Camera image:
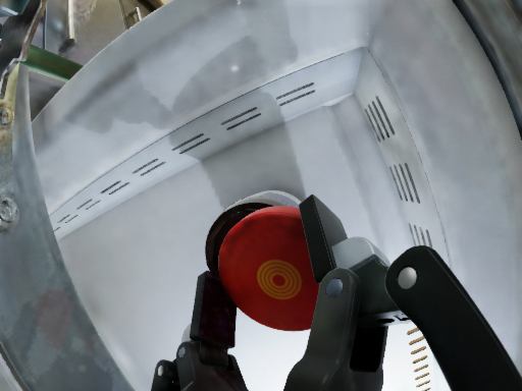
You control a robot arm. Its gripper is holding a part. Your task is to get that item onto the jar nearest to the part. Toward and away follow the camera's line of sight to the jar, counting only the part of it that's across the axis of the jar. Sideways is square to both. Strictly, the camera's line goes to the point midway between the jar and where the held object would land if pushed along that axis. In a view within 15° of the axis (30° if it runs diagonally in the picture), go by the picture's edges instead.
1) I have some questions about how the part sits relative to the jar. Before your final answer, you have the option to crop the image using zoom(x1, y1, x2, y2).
zoom(120, 111, 400, 391)
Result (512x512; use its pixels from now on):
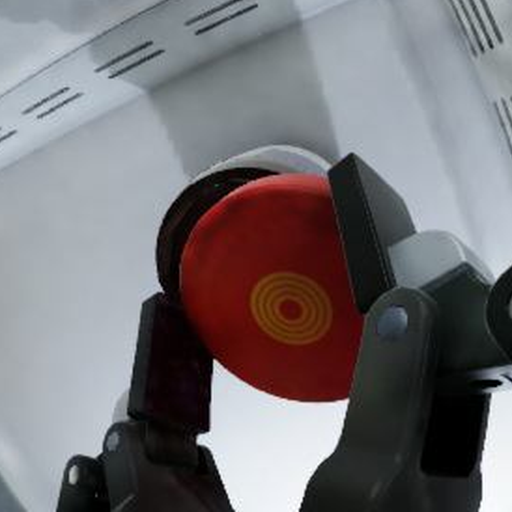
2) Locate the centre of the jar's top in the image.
(243, 273)
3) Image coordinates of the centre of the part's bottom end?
(303, 289)
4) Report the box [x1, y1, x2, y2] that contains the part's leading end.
[195, 172, 425, 382]
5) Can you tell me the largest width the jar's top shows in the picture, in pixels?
183 px
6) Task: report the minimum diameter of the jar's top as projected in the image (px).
168 px
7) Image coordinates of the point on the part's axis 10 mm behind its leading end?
(291, 307)
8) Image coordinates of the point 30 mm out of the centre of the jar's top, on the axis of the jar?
(217, 310)
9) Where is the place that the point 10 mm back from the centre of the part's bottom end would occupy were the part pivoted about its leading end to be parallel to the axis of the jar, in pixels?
(299, 303)
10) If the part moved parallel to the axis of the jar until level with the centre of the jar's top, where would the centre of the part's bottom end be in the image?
(307, 270)
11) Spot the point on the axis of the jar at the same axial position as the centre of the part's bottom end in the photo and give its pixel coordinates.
(231, 291)
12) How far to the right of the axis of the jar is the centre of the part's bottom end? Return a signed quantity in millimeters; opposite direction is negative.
17
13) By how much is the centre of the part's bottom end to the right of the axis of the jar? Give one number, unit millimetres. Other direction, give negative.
17
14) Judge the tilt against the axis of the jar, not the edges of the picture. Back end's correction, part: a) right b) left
a
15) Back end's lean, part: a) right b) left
b
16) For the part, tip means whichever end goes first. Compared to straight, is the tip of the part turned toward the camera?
Yes
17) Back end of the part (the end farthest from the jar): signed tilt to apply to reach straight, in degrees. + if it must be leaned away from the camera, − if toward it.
-12.1°
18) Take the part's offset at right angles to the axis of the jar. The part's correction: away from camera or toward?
Away from the camera.
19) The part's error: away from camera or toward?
Toward the camera.
